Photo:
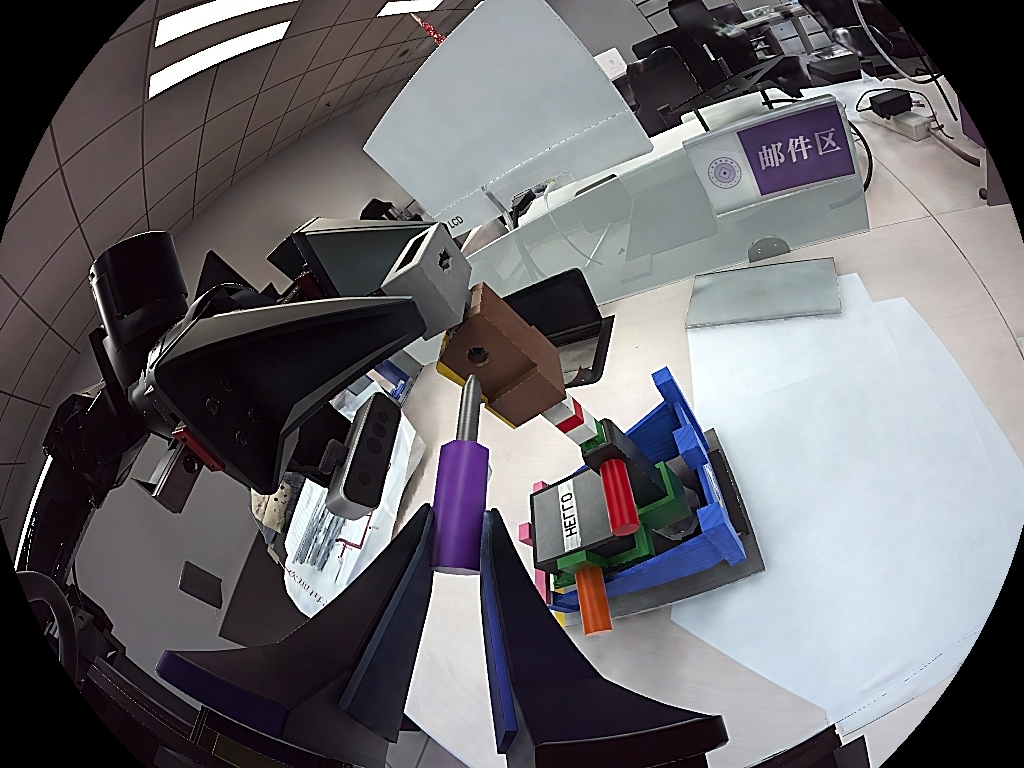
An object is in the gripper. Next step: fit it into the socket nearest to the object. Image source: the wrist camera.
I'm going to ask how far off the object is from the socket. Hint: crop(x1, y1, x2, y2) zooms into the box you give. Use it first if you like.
crop(400, 320, 520, 440)
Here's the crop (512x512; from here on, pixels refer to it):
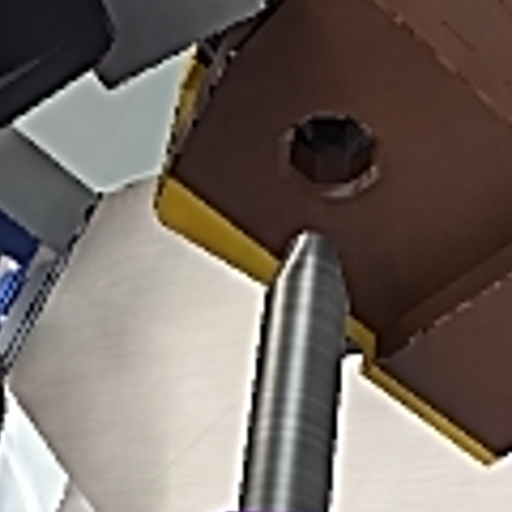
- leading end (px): [313, 244]
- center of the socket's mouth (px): [330, 155]
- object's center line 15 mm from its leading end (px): [296, 391]
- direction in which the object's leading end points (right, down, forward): [0.02, -0.79, 0.61]
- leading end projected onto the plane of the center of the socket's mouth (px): [317, 195]
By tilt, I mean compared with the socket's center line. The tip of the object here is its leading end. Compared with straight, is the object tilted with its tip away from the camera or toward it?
It's tilted with its tip toward the camera.
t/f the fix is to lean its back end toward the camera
true
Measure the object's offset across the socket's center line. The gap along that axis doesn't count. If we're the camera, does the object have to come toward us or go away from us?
toward us
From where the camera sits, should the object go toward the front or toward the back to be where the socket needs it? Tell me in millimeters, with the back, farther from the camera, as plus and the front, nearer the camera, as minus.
-4.5 mm
